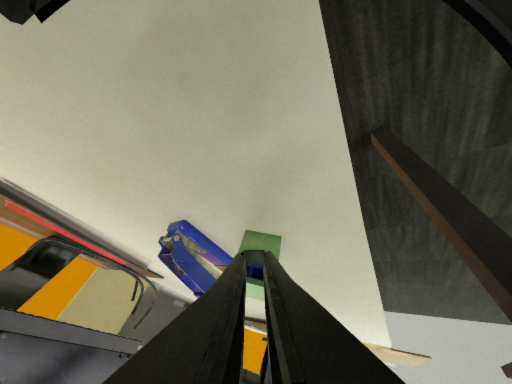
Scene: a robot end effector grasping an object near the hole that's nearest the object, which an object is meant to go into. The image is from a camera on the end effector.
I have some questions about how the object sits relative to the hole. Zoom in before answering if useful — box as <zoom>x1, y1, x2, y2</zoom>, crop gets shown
<zoom>210, 210, 310, 310</zoom>
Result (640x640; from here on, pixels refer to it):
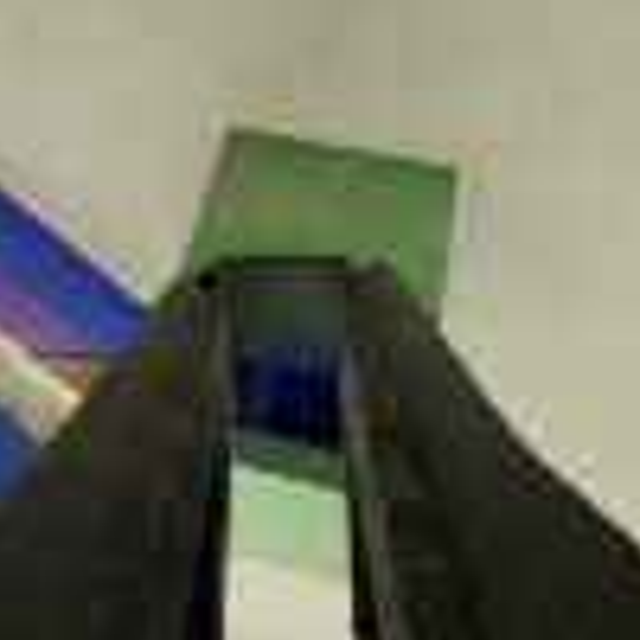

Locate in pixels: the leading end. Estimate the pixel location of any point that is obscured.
(288, 380)

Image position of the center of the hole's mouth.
(314, 399)

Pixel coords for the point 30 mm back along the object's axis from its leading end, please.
(283, 300)

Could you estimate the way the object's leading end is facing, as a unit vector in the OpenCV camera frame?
[0.01, 0.64, 0.77]

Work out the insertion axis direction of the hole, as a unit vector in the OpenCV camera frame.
[0.03, 0.74, 0.67]

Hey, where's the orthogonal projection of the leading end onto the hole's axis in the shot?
(313, 377)

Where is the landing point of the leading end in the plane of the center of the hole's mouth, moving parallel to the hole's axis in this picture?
(291, 402)

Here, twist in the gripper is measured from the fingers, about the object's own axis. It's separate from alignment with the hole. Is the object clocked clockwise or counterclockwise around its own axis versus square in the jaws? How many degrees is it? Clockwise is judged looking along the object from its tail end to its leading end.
Clockwise, 1°

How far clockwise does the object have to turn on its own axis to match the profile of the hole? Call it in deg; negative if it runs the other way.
13

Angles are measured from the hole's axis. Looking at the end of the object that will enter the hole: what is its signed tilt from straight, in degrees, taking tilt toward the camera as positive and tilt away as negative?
-8°

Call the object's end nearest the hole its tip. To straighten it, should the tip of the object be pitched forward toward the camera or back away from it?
The tip should be pitched forward toward the camera.

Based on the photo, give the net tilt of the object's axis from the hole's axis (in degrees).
8°
